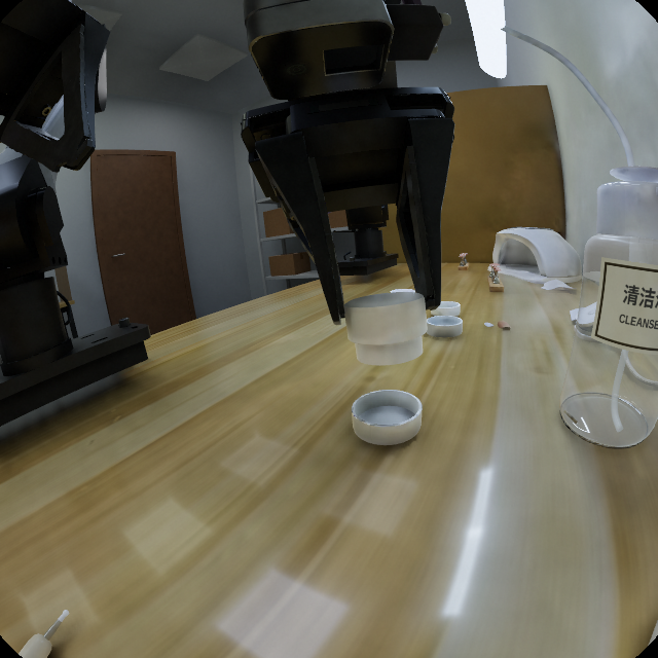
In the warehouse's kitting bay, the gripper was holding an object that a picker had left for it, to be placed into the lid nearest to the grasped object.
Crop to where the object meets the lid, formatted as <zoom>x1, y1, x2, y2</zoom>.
<zoom>310, 260, 540, 490</zoom>
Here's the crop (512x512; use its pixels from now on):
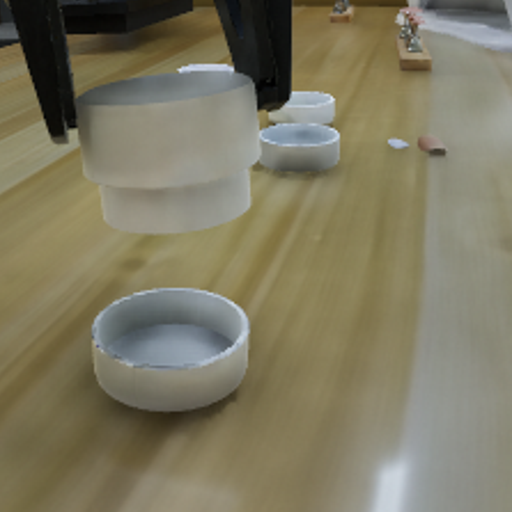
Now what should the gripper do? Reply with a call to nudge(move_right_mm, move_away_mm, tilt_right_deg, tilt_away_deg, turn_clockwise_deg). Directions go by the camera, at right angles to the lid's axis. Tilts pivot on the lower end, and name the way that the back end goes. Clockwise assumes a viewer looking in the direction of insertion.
nudge(-2.1, 1.8, 3, -3, 0)
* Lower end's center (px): (176, 207)
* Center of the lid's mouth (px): (170, 324)
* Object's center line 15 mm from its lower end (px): (168, 132)
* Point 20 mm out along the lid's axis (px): (167, 239)
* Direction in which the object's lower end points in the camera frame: [0.15, 0.96, 0.22]
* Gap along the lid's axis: 28 mm
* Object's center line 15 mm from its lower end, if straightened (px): (173, 132)
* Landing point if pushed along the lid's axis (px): (180, 328)
